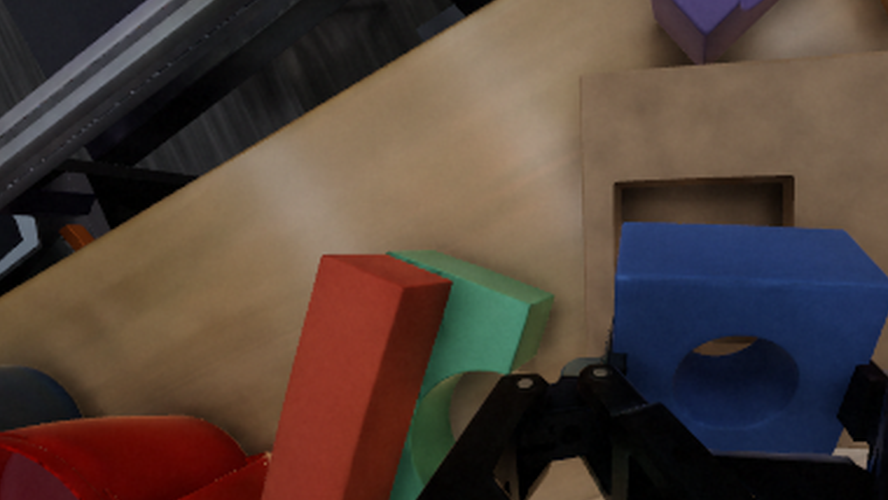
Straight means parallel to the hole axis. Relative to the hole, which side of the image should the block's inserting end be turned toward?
Right
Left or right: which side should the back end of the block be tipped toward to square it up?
Left
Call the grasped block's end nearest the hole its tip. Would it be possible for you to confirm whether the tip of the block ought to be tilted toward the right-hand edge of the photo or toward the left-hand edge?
It ought to be tilted toward the right-hand edge.
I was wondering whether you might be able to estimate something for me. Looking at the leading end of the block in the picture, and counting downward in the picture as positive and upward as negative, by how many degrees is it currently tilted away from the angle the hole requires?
-25.8°
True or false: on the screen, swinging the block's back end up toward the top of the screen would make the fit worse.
False
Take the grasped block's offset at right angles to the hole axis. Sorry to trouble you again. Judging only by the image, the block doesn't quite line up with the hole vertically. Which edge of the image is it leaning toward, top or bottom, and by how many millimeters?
Bottom, 17 mm
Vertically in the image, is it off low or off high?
Low
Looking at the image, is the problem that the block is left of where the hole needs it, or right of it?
It's right of it.
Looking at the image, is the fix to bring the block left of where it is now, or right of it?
The fix is to bring it left.
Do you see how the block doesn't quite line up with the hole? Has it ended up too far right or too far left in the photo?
It's ended up too far right.
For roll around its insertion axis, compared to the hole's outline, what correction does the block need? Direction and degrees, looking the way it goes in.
Counterclockwise 4.5°
